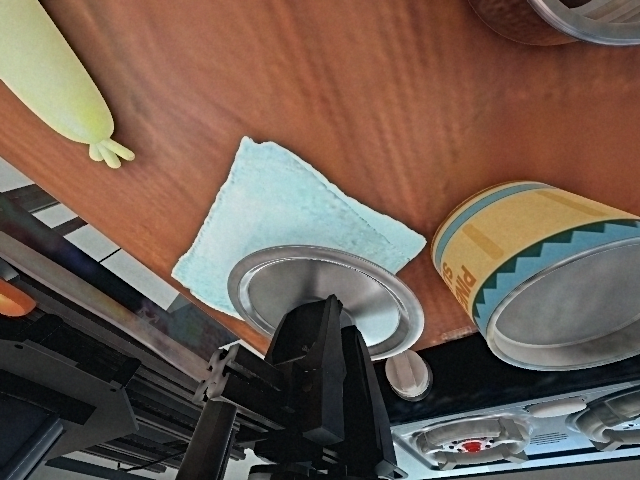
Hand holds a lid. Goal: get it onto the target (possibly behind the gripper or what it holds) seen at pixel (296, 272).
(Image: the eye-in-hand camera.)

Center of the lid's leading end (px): (320, 312)
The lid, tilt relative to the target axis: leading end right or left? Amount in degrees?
Right, 10 deg
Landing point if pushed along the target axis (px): (320, 287)
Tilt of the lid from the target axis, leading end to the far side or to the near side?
Near side
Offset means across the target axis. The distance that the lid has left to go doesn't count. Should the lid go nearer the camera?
Yes
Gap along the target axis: 0.0188 m
